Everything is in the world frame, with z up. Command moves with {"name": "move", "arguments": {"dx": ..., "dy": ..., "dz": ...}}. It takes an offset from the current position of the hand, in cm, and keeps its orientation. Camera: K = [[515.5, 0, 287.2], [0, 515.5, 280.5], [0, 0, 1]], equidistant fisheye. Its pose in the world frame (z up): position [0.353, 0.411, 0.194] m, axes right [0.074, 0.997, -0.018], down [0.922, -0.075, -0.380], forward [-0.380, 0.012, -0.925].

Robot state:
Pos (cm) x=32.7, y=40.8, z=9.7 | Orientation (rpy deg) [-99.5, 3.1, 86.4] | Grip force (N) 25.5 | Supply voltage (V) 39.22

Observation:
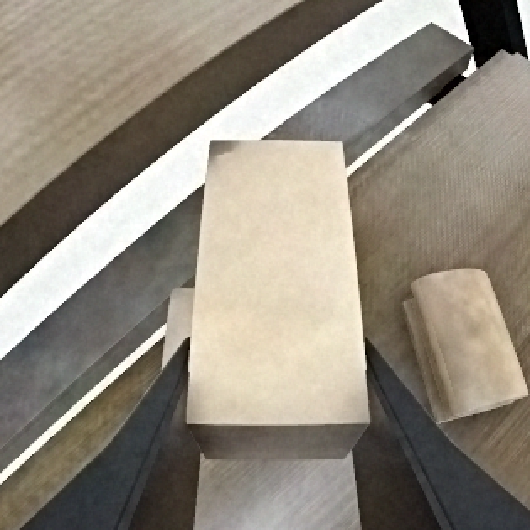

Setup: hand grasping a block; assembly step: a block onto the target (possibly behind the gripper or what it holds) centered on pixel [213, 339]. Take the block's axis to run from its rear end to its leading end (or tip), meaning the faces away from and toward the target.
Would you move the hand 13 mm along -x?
{"name": "move", "arguments": {"dx": -1.3, "dy": 0.0, "dz": 0.0}}
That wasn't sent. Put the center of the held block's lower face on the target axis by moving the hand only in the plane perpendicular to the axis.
{"name": "move", "arguments": {"dx": -0.5, "dy": -1.7, "dz": 0.0}}
